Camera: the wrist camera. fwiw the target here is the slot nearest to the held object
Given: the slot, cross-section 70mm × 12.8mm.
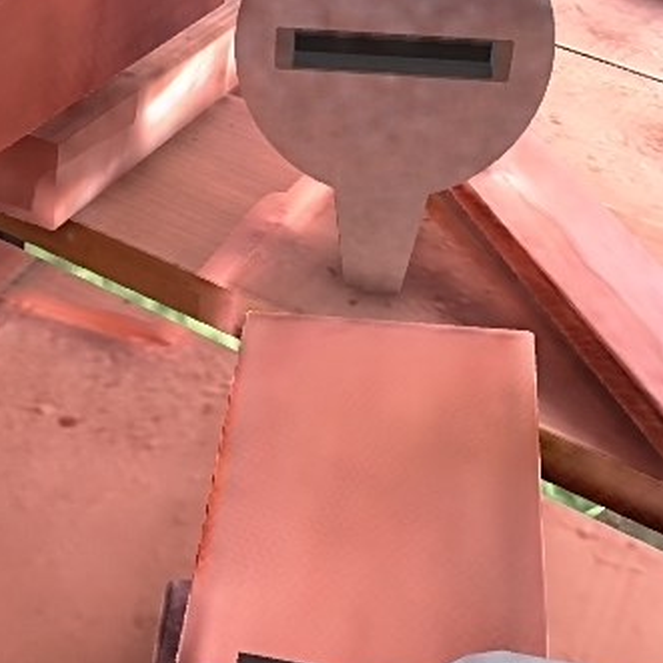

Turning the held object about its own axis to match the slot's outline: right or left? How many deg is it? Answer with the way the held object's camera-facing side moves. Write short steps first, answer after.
Across its leading end, its midline runs from (246, 325) to (530, 348)
Matched to the slot, that would run from (246, 326) to (530, 347)
So it's rolled about 0°
Final answer: 0 degrees
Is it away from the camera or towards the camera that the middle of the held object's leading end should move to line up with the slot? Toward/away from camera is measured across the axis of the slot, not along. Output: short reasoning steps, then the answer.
Leading end at (387, 336), slot at (392, 54)
Gap along the axis ≈ 162.6 mm
Pushed straight in, it lands at (392, 82)
Its miss has a component of 28.1 px away from the camera
Scale that way ≈ 2.8 px/mm
Offset = 28.1 / 2.8 = 10.0 mm
Final answer: towards
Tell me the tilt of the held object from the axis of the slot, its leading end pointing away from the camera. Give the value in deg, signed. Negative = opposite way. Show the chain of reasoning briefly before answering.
If it were straight, the held object would be seen about 33° from end-on
It's seen about 38° from end-on
Its rear end leans 38 - 33 = 5° away from the camera, so its leading end points towards the camera
Final answer: -5
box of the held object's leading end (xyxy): [246, 307, 534, 365]
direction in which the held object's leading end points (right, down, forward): [0.10, -0.65, 0.75]
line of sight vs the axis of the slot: 20 degrees
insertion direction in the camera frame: [0.08, -0.58, 0.81]
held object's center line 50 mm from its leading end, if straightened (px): (385, 468)
